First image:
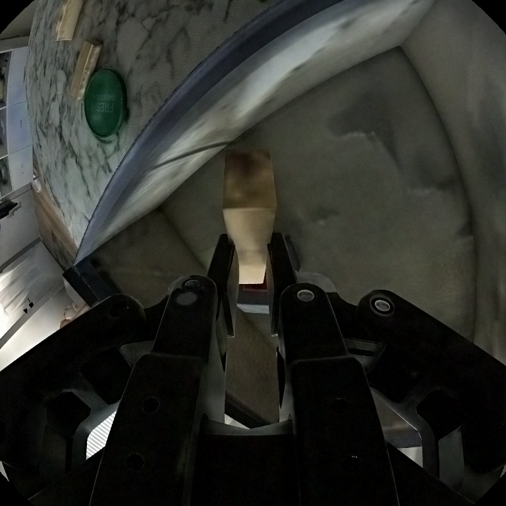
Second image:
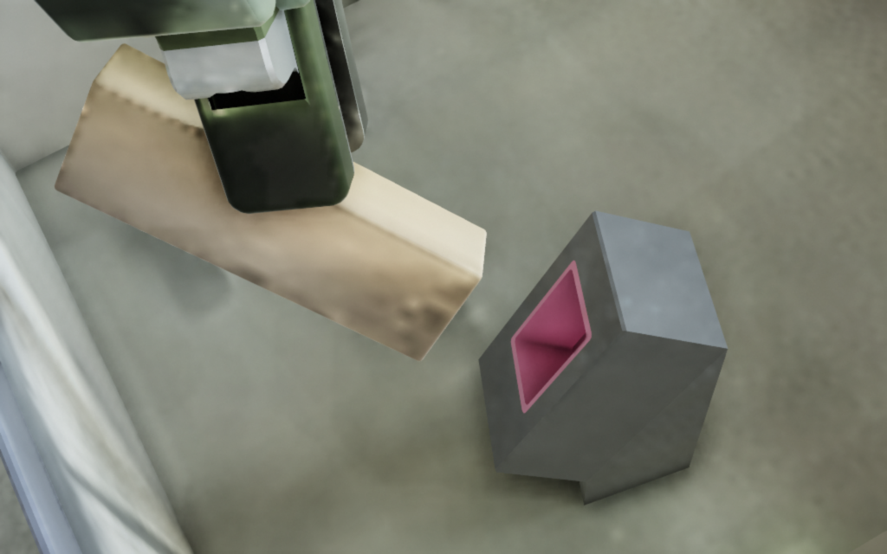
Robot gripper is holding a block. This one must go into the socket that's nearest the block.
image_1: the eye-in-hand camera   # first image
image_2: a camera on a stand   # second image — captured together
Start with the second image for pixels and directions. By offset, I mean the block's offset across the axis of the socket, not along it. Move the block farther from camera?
Yes
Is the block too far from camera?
No
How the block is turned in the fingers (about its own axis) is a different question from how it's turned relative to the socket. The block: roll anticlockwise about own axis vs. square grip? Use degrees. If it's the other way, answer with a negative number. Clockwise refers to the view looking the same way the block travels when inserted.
2
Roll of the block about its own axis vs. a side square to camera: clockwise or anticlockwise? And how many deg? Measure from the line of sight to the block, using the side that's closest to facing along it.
Clockwise, 35°
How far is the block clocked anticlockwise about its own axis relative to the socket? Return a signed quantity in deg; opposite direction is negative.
9
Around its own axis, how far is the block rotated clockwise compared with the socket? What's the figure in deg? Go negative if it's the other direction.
-9
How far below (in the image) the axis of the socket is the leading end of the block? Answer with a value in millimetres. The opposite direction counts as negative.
-4.9
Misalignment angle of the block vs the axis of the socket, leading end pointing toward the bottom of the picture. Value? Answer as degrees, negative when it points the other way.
15
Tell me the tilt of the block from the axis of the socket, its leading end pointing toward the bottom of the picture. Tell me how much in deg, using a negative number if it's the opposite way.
15
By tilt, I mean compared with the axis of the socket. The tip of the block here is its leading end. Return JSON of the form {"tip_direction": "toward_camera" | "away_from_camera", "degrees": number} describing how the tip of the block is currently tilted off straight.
{"tip_direction": "toward_camera", "degrees": 8}
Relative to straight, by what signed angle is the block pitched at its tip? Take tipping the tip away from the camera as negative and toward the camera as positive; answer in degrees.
+8°
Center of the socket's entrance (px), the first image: (258, 271)
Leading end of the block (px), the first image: (249, 264)
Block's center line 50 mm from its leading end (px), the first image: (245, 218)
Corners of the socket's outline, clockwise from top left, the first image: (249, 254), (272, 254), (268, 289), (244, 288)
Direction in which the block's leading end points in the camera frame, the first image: [0.01, 0.40, 0.92]
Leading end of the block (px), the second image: (454, 297)
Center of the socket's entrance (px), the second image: (548, 338)
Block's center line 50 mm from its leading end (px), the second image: (215, 181)
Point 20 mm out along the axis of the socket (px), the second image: (459, 323)
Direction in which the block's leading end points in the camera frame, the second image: [0.88, 0.43, 0.23]
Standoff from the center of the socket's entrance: 23.5 mm
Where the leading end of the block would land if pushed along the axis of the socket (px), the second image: (560, 315)
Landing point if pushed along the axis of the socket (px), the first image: (259, 279)
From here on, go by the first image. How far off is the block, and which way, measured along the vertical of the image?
6.0 mm toward the bottom
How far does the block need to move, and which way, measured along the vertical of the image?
6.0 mm toward the top
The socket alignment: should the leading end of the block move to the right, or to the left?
Left
